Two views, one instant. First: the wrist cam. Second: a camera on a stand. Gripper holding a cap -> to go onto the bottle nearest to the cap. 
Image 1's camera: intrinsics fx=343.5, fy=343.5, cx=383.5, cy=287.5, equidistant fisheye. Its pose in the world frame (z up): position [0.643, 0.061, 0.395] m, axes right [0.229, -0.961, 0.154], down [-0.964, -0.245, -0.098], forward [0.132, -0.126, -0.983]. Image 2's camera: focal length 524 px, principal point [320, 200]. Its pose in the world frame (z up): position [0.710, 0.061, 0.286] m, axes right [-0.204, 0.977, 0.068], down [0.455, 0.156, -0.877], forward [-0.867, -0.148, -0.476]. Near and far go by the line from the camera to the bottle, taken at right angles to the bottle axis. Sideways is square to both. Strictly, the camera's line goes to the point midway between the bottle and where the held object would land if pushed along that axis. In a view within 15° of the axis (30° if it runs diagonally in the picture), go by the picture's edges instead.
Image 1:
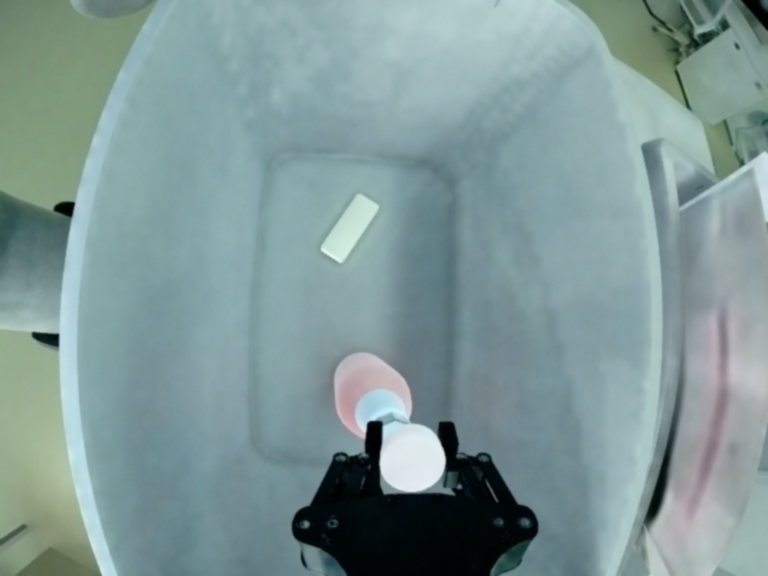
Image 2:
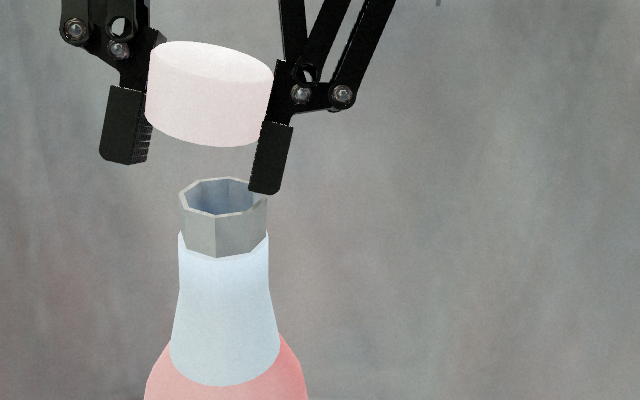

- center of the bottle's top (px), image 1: [394, 439]
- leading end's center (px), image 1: [411, 451]
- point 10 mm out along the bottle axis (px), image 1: [398, 445]
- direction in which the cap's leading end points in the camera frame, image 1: [0.02, 0.11, 0.99]
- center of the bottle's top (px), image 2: [222, 195]
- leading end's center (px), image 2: [205, 120]
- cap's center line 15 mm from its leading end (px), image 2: [214, 64]
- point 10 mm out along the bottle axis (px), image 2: [222, 163]
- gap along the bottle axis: 22 mm
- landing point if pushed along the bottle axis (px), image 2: [208, 196]
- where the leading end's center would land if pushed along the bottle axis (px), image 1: [401, 437]
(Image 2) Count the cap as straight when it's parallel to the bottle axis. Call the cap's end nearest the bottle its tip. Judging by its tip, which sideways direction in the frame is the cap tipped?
Left
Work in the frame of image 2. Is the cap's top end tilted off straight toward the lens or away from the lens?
Toward the lens, 2.4 degrees.
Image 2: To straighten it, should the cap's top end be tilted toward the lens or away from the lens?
Away from the lens, 2.4 degrees.
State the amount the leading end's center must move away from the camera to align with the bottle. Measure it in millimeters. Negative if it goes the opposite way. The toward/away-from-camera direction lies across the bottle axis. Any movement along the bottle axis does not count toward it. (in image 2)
0
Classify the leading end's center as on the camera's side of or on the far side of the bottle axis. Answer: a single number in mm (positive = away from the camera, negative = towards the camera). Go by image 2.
0
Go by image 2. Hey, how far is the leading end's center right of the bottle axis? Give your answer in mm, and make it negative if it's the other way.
-4
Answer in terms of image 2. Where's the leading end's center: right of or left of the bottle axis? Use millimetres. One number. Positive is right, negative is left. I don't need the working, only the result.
-4
